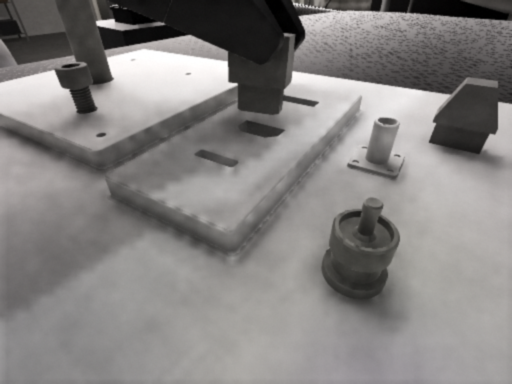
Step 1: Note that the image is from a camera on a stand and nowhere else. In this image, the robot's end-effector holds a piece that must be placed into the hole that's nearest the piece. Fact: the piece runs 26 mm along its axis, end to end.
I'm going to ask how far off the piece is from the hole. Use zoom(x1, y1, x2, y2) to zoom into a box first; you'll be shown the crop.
zoom(200, 50, 310, 160)
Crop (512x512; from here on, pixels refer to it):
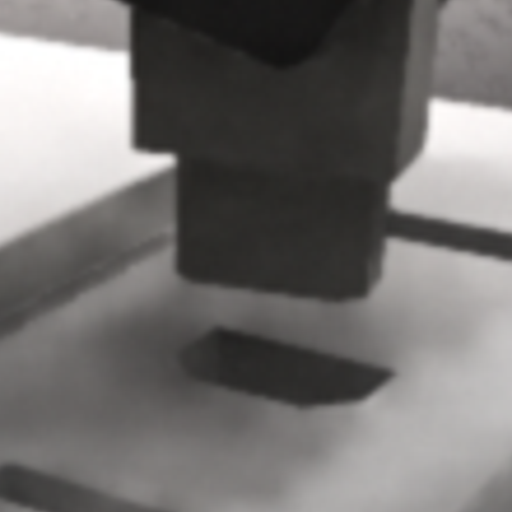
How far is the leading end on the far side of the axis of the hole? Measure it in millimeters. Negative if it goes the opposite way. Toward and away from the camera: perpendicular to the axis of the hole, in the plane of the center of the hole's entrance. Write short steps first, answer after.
Leading end at (275, 277), hole at (275, 368)
Gap along the axis ≈ 7.9 mm
Pushed straight in, it lands at (275, 366)
Its miss has a component of 2.1 px to the far side
Scale that way ≈ 4.96 px/mm
Offset = 2.1 / 4.96 = 0.4 mm
Answer: +0.4
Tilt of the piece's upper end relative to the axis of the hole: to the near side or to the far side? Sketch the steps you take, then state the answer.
Leading end at (275, 277)
10 mm back along its center line: (281, 152)
If it were straight, that would be at (275, 155)
The difference has a component of 2.6 px to the far side
At about 3.84 px/mm, that's 2.6 / 3.84 = 0.7 mm
Its upper end leans asin(0.7 / 10) = 4° that way, so its leading end points to the near side
Answer: far side
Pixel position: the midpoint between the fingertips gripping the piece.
(398, 13)
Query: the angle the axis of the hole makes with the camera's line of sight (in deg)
65°
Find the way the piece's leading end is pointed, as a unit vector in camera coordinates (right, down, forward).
[-0.04, 0.84, 0.55]
